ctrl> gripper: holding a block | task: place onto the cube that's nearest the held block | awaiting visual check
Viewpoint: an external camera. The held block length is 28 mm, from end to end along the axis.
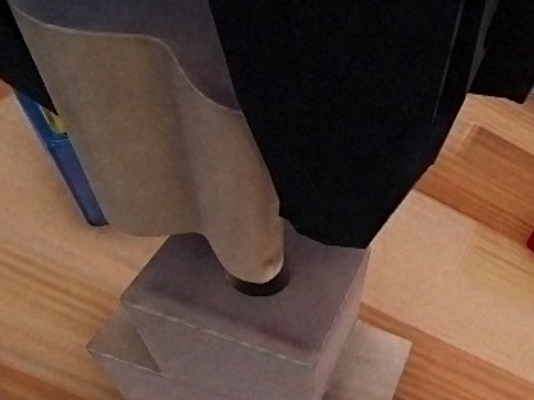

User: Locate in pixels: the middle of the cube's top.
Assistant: [260, 266]
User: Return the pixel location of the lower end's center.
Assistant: [225, 202]
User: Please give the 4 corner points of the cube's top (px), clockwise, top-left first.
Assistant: [213, 177], [373, 242], [313, 368], [112, 298]
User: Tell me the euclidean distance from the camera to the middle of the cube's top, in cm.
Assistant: 8.9 cm
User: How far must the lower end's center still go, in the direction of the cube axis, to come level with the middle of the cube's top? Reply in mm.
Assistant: 9.7 mm
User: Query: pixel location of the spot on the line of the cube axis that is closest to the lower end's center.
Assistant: [256, 226]
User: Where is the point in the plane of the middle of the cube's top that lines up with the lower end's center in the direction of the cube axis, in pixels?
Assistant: [232, 245]
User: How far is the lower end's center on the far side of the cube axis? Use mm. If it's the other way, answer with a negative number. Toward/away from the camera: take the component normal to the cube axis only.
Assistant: 4.8
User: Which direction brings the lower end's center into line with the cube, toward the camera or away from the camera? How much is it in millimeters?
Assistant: Toward, 4.8 mm
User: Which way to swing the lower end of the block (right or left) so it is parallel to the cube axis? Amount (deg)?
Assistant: Right, 1.1°
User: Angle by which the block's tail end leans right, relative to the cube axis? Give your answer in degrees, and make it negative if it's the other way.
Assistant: 1.1
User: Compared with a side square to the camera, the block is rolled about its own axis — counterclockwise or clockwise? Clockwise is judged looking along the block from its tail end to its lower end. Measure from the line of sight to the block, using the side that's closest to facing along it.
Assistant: Clockwise
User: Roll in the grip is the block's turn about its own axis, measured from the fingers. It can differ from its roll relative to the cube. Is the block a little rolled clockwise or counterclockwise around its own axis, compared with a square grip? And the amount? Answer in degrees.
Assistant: Counterclockwise, 1.8°
